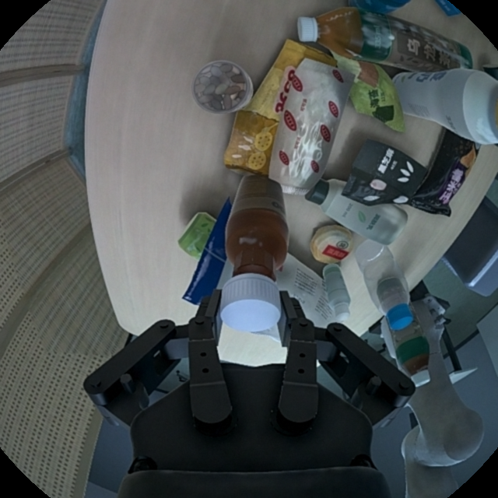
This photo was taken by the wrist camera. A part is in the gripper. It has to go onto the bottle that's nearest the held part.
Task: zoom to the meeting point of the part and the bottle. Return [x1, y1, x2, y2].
[190, 230, 290, 330]
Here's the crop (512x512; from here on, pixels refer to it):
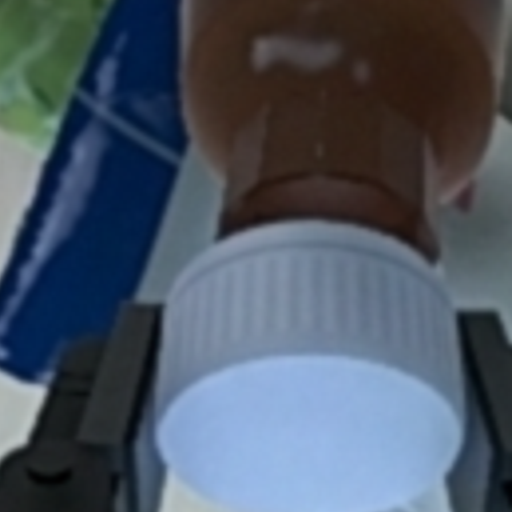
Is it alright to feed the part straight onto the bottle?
Not yet. Swing the part's tail end 4° left, pivoting on its leading end. Move the part 1 mm right and 3 mm farther from the camera. Then guide it straight on.
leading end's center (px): (309, 317)
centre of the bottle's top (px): (325, 253)
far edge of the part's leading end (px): (302, 402)
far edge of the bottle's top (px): (318, 326)
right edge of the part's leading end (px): (451, 321)
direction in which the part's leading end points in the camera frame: [0.00, -0.62, 0.78]
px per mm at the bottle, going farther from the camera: 4.7
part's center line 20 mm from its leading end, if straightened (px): (297, 442)
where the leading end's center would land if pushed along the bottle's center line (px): (317, 238)
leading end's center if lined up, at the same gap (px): (318, 333)
